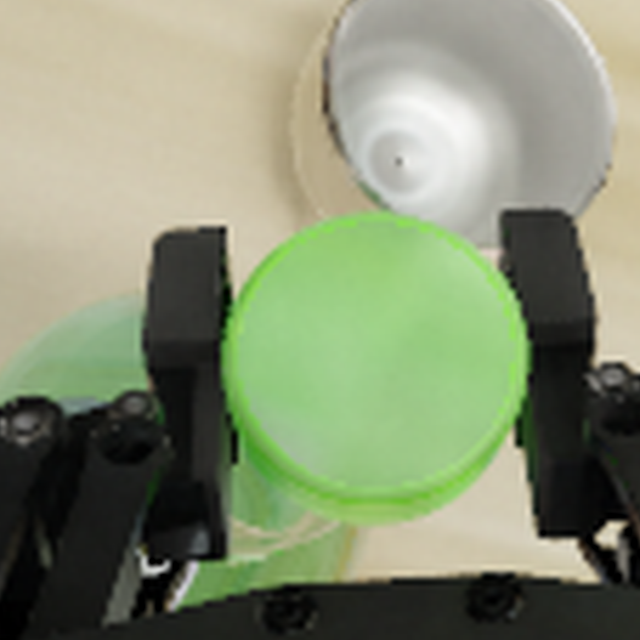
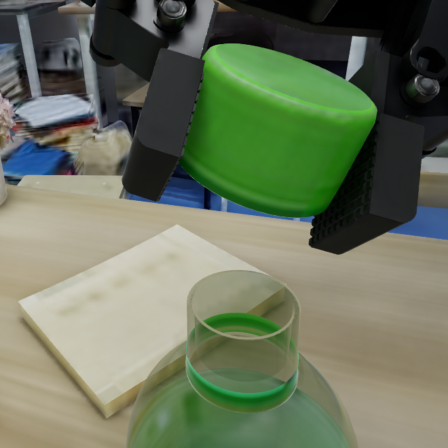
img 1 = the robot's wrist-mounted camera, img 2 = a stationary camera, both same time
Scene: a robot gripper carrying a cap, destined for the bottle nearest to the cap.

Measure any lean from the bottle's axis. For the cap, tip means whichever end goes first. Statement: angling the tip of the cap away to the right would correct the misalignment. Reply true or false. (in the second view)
true
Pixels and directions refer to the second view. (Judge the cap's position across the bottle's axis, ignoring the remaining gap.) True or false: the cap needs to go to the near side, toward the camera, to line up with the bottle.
False
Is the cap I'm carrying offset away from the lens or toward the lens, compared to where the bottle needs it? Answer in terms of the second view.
It's offset toward the lens.
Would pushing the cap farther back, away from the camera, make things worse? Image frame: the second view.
No
